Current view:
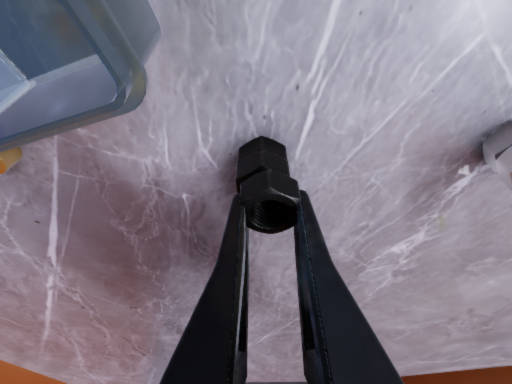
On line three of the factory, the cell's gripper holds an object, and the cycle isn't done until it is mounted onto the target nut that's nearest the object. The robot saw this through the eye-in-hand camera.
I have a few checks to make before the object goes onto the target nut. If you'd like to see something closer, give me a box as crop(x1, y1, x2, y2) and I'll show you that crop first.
crop(210, 110, 340, 240)
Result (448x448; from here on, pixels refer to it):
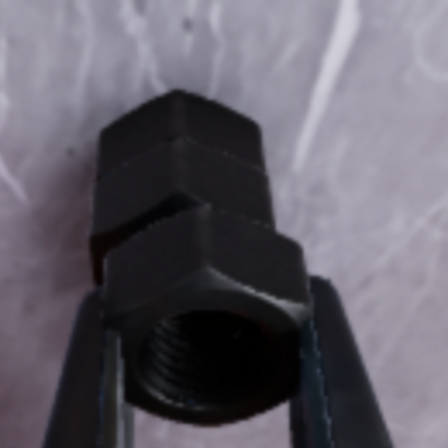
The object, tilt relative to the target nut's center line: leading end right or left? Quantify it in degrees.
Right, 0.2 deg
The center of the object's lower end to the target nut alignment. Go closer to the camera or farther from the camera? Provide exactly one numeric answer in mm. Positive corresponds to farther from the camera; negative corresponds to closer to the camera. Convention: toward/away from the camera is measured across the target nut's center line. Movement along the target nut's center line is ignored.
2.1
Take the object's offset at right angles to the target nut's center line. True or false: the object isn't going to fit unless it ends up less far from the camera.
False
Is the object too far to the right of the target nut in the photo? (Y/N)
Y
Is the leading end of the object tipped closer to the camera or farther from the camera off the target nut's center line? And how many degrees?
Farther, 1.0 deg
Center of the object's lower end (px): (205, 284)
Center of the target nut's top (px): (184, 278)
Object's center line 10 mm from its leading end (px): (208, 343)
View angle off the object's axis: 42.8 deg
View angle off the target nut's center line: 43.3 deg
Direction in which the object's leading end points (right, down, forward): [0.00, -0.68, 0.74]
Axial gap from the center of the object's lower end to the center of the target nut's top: 3.6 mm
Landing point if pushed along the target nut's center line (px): (204, 265)
